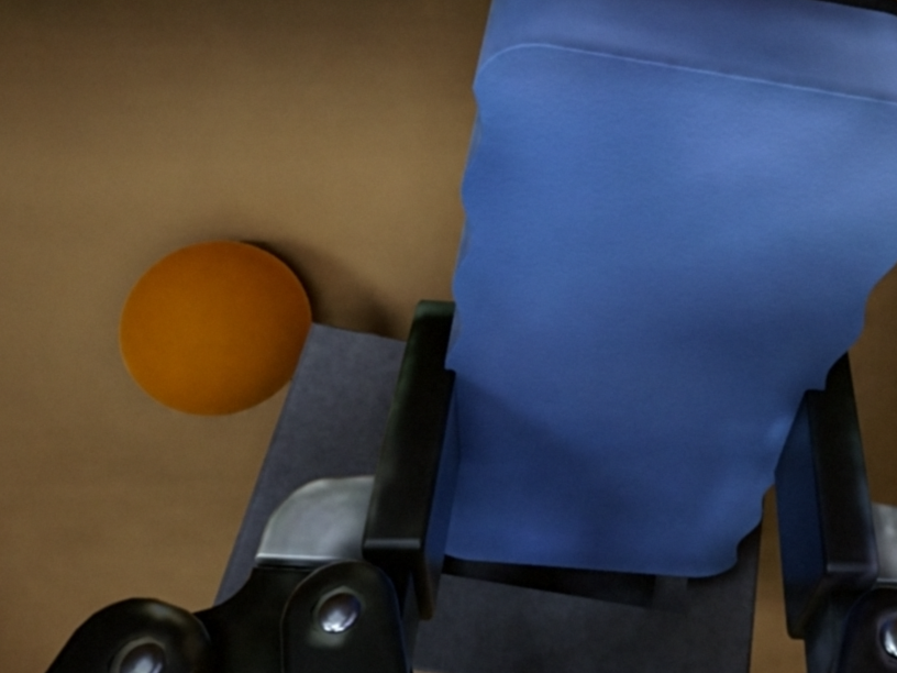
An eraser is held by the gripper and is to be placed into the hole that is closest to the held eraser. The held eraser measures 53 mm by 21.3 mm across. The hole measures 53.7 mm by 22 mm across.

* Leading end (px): [584, 513]
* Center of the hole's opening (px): [553, 528]
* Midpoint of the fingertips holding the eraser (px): [631, 339]
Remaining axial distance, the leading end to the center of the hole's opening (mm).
Unclear from nearly end-on: about 0 to 15 mm. A look from the side would help.
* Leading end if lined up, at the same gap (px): [558, 517]
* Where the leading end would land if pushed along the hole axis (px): [578, 524]
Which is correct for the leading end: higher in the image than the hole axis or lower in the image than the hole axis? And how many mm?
1 mm higher
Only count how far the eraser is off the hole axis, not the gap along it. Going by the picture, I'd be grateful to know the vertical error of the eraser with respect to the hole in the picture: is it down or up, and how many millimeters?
Up, 1 mm
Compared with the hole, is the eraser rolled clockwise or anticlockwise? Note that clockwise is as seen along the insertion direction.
Anticlockwise
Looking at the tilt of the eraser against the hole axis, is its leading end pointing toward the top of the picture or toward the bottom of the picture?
Down
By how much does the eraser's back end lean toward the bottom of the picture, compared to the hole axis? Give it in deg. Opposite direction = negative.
-17
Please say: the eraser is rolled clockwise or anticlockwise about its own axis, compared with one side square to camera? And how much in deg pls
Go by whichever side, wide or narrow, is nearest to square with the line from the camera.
12 degrees anticlockwise
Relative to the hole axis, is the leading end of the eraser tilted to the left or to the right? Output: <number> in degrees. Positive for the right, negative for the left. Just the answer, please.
-1
